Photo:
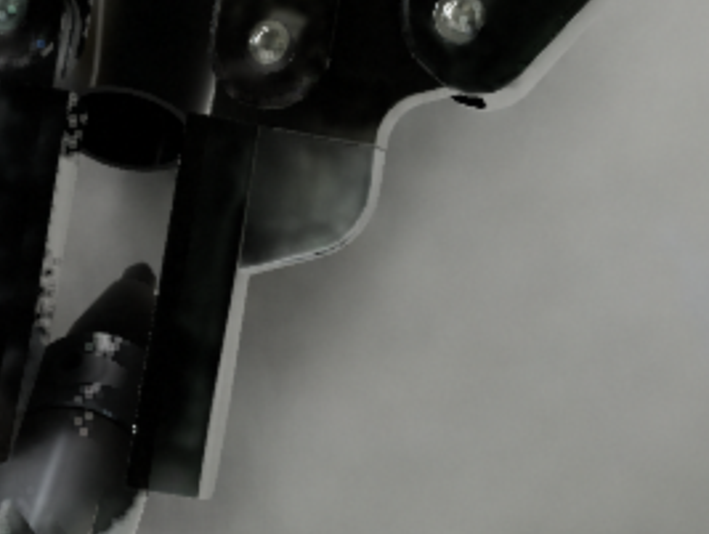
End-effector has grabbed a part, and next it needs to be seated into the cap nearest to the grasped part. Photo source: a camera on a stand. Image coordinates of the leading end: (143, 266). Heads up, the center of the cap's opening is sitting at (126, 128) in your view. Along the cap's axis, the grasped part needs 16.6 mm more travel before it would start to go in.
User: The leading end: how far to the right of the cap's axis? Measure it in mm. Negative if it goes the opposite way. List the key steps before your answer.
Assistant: Leading end at (143, 266), cap at (126, 128)
Gap along the axis ≈ 16.6 mm
Pushed straight in, it lands at (174, 137)
Its miss has a component of 49.1 px to the right
Scale that way ≈ 9.41 px/mm
Offset = 49.1 / 9.41 = 5.2 mm
=> 5.2

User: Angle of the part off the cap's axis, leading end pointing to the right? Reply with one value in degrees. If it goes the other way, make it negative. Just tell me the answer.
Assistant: 3

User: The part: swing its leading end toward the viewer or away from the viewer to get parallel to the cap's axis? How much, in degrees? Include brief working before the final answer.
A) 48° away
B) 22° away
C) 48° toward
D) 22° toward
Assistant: If it were straight, the part would be seen about 58° from end-on
It's seen about 36° from end-on
Its rear end leans 58 - 36 = 22° toward the viewer, so its leading end points away from the viewer
=> D

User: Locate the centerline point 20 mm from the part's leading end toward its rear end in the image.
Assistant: (106, 374)

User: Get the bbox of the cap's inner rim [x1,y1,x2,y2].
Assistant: [63, 91, 189, 166]

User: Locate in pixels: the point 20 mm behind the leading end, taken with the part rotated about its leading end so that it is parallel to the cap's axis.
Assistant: (105, 426)
